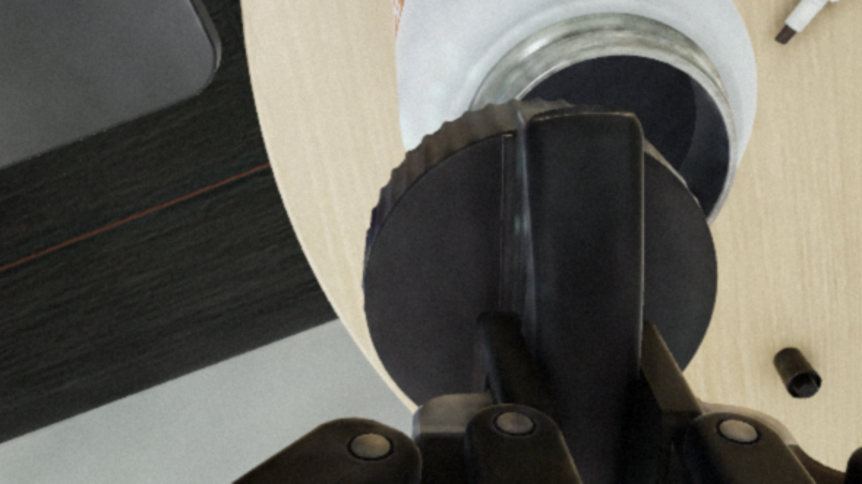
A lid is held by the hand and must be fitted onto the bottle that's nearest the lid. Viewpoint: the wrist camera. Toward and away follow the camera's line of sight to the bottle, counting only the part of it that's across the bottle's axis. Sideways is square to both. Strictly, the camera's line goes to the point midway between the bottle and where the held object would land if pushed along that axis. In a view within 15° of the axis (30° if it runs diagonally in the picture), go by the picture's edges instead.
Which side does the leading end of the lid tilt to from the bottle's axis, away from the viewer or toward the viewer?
Away
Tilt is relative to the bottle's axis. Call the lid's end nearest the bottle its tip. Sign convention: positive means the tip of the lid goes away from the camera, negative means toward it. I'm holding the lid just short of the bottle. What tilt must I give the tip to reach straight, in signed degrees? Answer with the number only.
-6
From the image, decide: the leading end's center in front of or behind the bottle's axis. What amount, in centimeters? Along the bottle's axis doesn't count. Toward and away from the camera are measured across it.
Behind, 0.15 cm
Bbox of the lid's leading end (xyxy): [365, 95, 686, 390]
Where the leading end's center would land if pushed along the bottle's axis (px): (515, 214)
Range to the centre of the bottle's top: 22.4 cm
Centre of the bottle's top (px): (608, 172)
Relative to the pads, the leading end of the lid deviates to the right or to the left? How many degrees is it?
Left, 1 deg
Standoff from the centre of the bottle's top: 1.70 cm
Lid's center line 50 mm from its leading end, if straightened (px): (569, 401)
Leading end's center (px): (526, 252)
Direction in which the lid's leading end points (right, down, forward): [-0.02, -0.37, 0.93]
